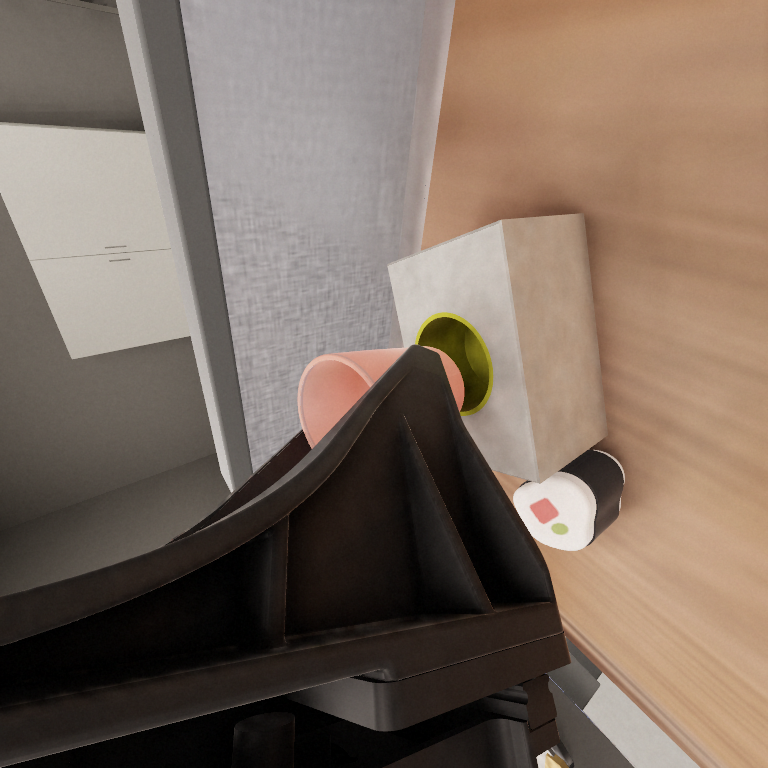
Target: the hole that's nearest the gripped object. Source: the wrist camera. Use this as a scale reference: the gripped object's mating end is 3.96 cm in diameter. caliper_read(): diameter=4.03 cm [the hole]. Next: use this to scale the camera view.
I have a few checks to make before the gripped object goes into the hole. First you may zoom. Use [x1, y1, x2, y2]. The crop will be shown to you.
[320, 250, 550, 480]
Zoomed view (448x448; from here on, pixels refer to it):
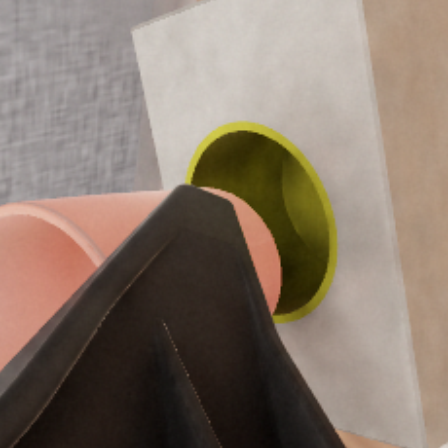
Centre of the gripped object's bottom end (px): x=217, y=263
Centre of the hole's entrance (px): x=252, y=226
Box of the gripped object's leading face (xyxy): [159, 188, 284, 336]
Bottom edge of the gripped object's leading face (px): x=244, y=335
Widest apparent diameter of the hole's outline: 190 px
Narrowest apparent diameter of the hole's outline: 132 px
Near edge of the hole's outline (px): x=320, y=199
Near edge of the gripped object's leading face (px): x=279, y=241
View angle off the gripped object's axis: 38°
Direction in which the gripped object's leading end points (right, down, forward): [0.66, -0.23, 0.72]
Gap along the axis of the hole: 6.7 mm
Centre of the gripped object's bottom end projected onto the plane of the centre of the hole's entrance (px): x=240, y=255

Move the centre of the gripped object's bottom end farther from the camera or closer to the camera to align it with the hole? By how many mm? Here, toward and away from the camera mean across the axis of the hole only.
Closer, 6.9 mm

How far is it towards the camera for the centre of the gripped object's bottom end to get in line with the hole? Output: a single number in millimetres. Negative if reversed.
6.9

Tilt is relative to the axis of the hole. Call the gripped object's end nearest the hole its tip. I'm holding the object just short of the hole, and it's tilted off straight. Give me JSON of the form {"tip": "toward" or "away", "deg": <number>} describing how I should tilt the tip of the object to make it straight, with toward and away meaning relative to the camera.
{"tip": "toward", "deg": 14}

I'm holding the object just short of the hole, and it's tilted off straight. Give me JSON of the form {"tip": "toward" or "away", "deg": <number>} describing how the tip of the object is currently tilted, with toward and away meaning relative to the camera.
{"tip": "away", "deg": 14}

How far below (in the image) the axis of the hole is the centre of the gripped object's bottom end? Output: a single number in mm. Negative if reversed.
5.0
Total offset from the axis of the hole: 8.5 mm
